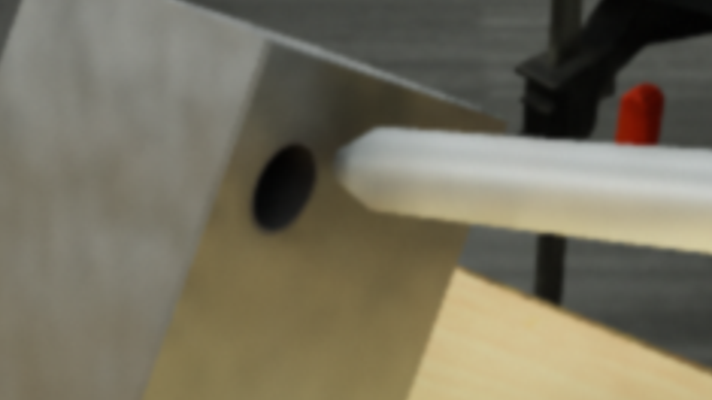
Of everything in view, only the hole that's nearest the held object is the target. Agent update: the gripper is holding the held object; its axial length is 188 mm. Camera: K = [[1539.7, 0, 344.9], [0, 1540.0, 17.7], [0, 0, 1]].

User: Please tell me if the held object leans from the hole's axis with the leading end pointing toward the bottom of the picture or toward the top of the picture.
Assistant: Down
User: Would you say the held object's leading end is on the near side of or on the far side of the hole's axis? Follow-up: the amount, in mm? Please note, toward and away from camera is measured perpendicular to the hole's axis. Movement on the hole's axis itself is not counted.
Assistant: 2 mm to the far side
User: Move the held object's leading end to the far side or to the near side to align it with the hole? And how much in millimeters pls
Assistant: 2 mm to the near side
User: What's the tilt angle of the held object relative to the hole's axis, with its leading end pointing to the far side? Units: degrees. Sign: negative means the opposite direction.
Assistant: +17
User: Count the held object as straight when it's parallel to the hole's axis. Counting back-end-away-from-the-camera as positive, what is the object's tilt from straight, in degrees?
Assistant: -17 degrees
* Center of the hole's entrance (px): [285, 187]
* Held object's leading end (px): [346, 165]
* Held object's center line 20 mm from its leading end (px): [540, 184]
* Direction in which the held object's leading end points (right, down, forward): [-0.67, 0.01, 0.74]
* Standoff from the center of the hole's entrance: 3 mm
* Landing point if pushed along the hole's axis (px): [315, 152]
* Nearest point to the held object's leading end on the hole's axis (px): [316, 201]
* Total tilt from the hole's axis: 20 degrees
